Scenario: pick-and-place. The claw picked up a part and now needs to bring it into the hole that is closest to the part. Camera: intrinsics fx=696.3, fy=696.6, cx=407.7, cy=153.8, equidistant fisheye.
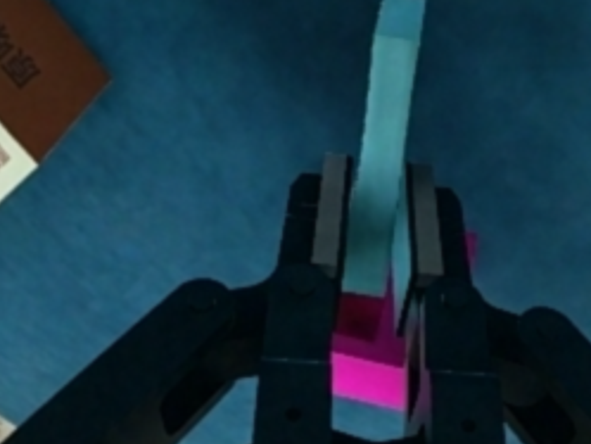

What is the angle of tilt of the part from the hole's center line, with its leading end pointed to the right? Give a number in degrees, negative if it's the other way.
0
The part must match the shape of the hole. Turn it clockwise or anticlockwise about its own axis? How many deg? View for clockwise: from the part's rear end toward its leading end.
clockwise, 5°
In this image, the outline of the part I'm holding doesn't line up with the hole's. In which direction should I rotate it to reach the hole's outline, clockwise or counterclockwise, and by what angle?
Clockwise, 5°.
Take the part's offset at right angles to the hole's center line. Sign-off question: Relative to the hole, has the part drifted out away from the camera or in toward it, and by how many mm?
In toward the camera, 8.8 mm
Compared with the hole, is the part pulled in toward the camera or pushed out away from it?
Pulled in
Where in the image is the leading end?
[358, 265]
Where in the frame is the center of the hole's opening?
[354, 311]
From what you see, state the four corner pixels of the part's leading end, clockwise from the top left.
[334, 235], [391, 245], [384, 297], [322, 287]
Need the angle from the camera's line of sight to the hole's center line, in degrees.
37°
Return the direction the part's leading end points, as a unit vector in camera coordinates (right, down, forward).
[-0.14, 0.76, 0.63]
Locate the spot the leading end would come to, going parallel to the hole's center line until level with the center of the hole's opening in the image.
[350, 333]
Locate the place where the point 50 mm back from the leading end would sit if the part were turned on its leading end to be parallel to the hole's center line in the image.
[376, 118]
